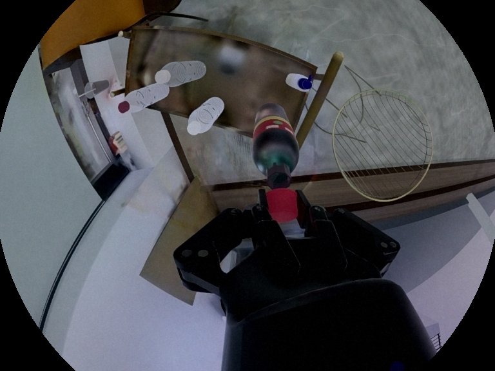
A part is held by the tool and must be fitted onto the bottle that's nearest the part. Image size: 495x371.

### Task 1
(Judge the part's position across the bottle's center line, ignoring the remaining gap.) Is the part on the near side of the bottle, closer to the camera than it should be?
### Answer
No
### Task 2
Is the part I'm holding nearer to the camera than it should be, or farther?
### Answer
It's farther than it should be.
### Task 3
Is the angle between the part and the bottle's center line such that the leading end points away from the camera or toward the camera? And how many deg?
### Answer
toward, 18 deg
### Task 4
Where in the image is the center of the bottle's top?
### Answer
(278, 181)
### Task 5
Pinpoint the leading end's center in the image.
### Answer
(280, 197)
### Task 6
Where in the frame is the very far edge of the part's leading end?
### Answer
(281, 204)
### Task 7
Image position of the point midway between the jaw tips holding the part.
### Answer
(279, 197)
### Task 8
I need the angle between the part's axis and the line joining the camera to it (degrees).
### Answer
61 deg
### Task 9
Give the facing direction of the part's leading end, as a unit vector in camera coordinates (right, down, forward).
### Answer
[0.03, -0.84, 0.54]
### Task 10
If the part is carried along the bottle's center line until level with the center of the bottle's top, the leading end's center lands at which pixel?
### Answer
(279, 185)
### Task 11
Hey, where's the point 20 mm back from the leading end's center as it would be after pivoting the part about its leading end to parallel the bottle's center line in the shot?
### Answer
(282, 212)
